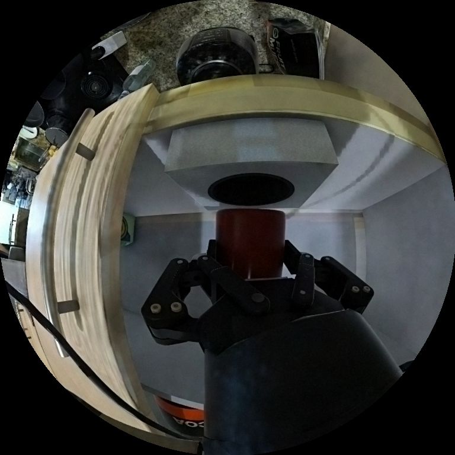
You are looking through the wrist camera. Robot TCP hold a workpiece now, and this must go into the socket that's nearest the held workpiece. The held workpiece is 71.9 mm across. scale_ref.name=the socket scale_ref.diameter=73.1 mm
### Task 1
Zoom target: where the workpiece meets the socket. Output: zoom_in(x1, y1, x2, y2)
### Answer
zoom_in(210, 140, 360, 290)
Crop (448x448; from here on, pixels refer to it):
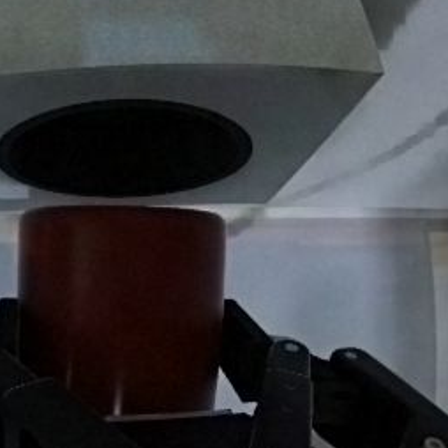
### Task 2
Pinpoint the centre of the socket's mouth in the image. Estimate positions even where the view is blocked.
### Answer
[123, 160]
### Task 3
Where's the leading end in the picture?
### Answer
[122, 210]
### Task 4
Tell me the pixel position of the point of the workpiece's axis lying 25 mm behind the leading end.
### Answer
[120, 283]
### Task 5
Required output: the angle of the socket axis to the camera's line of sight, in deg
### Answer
69
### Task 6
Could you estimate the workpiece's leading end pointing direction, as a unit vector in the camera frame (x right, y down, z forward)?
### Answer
[0.02, -1.00, -0.06]
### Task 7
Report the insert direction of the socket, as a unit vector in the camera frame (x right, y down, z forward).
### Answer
[0.00, -0.99, 0.16]
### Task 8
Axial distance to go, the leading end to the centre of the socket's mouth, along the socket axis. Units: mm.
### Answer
12 mm
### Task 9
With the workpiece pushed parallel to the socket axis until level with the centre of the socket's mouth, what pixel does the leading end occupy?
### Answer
[121, 178]
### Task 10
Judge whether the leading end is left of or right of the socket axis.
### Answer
Left
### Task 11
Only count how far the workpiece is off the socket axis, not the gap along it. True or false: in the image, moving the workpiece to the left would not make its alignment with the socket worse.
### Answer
False
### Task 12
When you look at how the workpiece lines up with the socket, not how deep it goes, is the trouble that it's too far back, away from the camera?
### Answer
Yes
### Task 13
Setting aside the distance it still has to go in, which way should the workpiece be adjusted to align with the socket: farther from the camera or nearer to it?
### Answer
Nearer
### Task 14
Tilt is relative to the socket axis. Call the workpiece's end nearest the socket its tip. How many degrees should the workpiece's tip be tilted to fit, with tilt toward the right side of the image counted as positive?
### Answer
-3°
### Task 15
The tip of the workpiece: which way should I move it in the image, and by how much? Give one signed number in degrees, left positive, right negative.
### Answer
3°
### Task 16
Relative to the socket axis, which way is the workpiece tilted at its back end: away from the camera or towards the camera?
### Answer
Away
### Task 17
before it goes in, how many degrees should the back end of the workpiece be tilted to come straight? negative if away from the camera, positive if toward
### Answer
+12°
